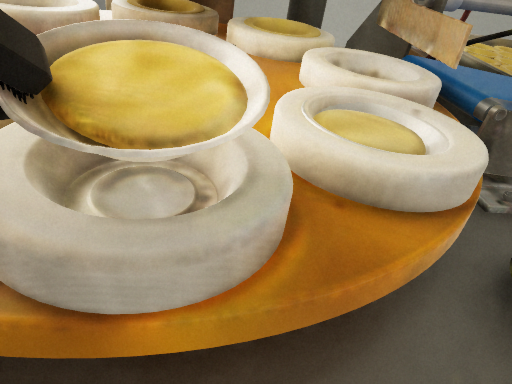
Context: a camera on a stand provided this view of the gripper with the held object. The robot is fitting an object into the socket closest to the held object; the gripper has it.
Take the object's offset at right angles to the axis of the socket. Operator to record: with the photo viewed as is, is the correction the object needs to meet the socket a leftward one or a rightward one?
Leftward

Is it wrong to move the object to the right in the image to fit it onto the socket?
Yes

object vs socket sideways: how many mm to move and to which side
1.0 mm, left

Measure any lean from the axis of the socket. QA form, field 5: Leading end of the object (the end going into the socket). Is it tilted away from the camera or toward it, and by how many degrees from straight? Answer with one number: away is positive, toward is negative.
10°

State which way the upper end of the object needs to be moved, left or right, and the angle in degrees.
Right, 2 degrees
